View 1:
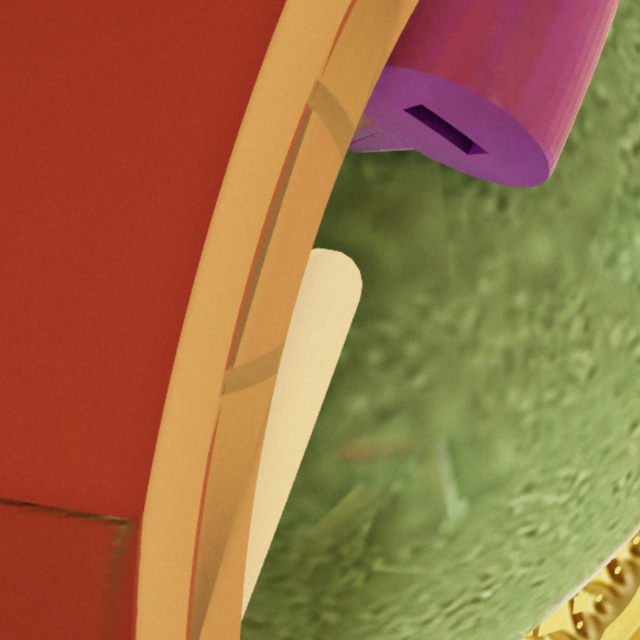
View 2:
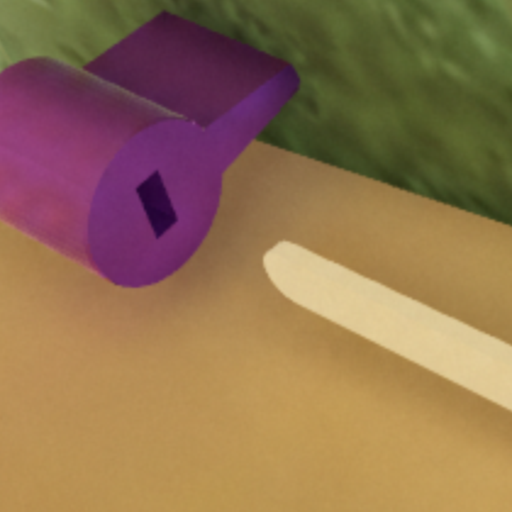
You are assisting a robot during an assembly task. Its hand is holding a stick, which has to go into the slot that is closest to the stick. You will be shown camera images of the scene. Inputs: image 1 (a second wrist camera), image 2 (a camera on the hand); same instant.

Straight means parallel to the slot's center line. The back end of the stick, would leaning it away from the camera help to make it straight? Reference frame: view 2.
Yes
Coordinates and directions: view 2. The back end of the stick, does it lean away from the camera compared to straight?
No
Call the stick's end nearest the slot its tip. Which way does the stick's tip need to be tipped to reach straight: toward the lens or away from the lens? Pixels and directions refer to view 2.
Toward the lens, by 7°.
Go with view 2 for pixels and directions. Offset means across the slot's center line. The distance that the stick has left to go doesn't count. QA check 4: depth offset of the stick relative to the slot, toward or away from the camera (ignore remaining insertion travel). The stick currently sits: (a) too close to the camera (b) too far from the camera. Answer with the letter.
b
